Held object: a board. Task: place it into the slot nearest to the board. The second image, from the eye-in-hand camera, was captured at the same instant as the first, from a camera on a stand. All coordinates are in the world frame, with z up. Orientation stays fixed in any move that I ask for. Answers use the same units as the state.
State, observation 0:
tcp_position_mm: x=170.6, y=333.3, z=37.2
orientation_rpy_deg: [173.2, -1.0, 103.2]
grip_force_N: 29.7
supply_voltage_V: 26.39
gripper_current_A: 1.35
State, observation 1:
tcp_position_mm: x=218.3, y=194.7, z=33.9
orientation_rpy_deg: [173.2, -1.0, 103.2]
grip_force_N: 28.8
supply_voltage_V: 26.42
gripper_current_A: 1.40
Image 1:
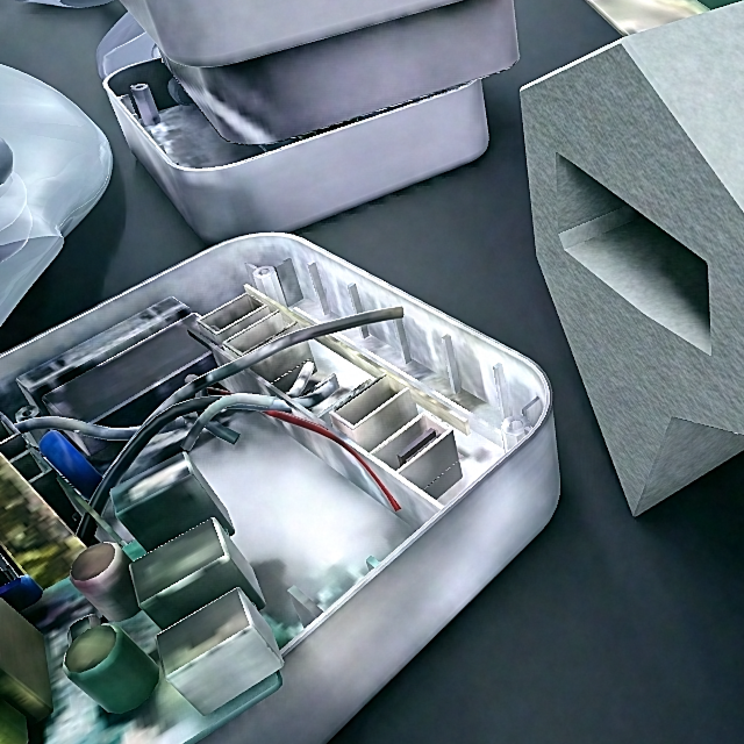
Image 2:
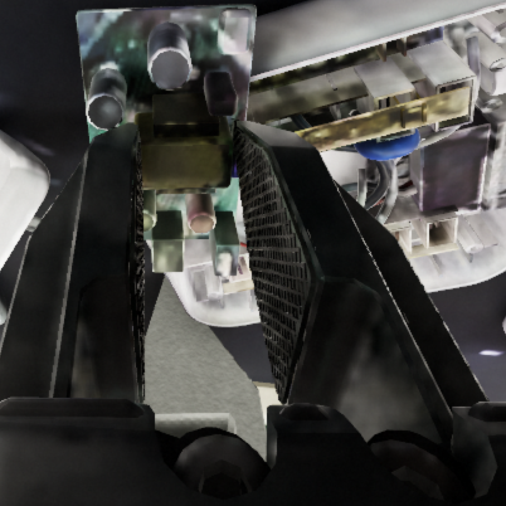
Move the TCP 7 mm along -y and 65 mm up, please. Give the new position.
x=218.3, y=187.7, z=98.9
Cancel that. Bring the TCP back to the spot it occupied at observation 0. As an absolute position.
x=170.6, y=333.3, z=37.2
